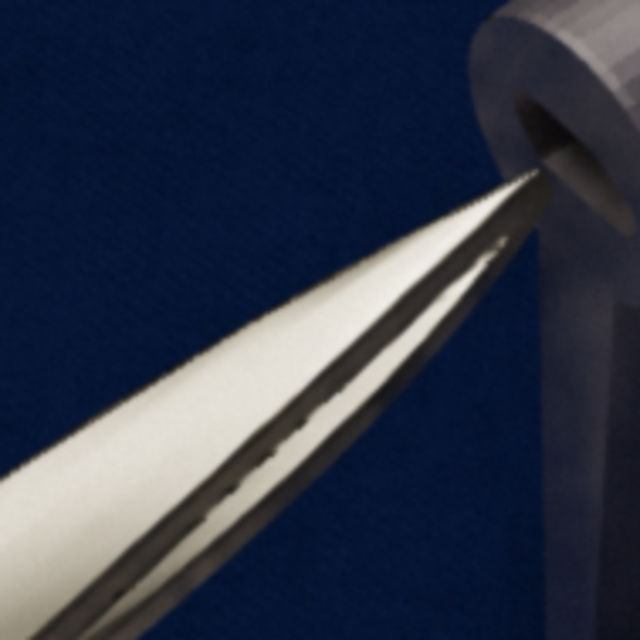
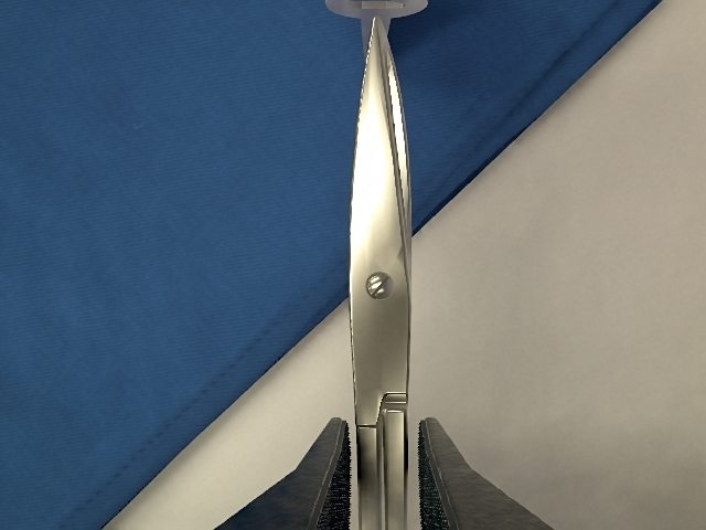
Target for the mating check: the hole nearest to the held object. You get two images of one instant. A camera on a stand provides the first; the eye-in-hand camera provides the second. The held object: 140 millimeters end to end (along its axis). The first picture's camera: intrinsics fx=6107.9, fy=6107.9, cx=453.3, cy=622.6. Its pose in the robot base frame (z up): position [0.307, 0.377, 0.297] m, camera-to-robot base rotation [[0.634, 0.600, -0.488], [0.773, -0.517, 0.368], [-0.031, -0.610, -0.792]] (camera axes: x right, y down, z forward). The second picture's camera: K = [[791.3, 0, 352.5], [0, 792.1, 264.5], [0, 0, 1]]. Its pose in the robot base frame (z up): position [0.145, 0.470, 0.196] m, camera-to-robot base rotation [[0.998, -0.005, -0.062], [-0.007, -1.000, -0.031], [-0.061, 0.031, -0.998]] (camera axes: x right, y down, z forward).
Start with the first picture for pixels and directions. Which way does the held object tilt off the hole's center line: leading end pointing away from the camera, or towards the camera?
Towards

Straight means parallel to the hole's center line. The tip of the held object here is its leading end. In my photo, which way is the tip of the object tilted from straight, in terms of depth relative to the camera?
Toward the camera

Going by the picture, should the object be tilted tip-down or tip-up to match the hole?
tip-down
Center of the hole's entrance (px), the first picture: [574, 163]
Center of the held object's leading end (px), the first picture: [549, 180]
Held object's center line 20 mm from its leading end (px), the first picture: [255, 409]
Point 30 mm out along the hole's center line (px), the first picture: [117, 455]
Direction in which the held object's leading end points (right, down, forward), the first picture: [0.76, -0.60, 0.25]
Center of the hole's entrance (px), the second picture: [376, 4]
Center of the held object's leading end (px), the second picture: [377, 15]
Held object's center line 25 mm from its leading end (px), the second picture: [379, 162]
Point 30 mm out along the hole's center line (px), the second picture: [377, 180]
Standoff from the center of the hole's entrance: 0.17 cm
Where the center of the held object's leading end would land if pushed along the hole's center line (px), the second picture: [377, 4]
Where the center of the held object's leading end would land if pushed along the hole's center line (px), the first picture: [574, 164]

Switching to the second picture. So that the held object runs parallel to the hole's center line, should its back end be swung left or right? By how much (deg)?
1 degree left

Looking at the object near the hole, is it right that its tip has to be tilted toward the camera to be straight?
No
